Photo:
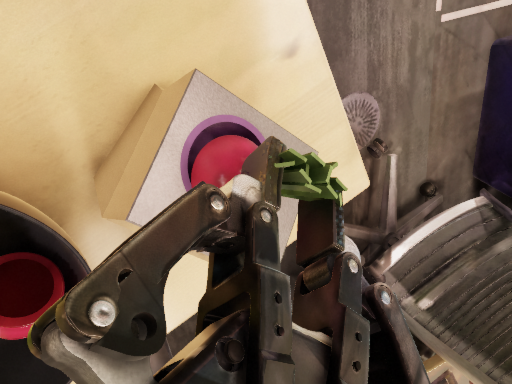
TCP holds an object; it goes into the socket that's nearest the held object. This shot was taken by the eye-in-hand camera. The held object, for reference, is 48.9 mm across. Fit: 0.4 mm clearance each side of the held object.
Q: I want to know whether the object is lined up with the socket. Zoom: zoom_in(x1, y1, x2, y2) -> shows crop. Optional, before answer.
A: zoom_in(130, 30, 380, 280)
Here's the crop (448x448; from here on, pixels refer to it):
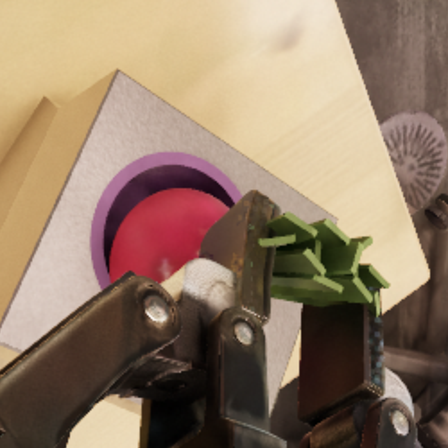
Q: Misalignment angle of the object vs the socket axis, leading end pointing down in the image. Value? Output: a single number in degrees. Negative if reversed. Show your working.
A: Leading end at (184, 269)
50 mm back along its center line: (279, 261)
If it were straight, that would be at (285, 258)
The difference has a component of 2.1 px down in the image
At about 4.11 px/mm, that's 2.1 / 4.11 = 0.5 mm
Its tail end leans asin(0.5 / 50) = 1° that way, so its leading end points up in the image
Answer: -1
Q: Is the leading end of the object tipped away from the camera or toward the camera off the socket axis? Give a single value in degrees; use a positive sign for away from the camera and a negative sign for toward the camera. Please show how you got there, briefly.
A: If it were straight, the object would be seen about 30° from end-on
It's seen about 27° from end-on
Its tail end leans 30 - 27 = 3° toward the camera, so its leading end points away from the camera
Answer: 3
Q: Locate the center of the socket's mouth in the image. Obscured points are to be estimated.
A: (179, 246)
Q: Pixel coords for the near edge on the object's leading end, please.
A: (108, 280)
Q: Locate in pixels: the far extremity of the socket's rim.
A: (246, 238)
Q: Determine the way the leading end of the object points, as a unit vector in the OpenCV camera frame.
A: [-0.51, 0.01, 0.86]
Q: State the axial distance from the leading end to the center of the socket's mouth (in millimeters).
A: 0.9
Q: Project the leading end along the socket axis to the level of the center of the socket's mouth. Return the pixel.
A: (182, 269)
